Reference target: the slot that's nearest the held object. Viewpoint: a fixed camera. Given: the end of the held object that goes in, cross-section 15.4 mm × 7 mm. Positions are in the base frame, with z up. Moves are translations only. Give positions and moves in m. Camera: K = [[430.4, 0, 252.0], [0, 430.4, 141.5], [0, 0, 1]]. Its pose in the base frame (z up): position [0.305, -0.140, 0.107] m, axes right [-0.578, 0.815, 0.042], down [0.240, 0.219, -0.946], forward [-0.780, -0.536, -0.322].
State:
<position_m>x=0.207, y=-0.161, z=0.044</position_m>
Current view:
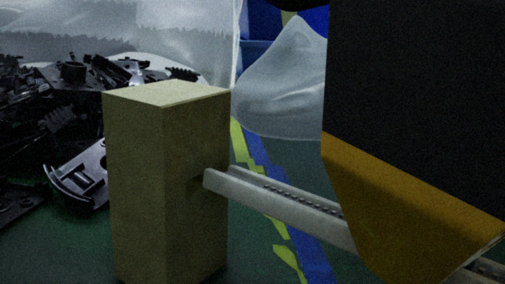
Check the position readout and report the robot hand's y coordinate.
-0.161 m
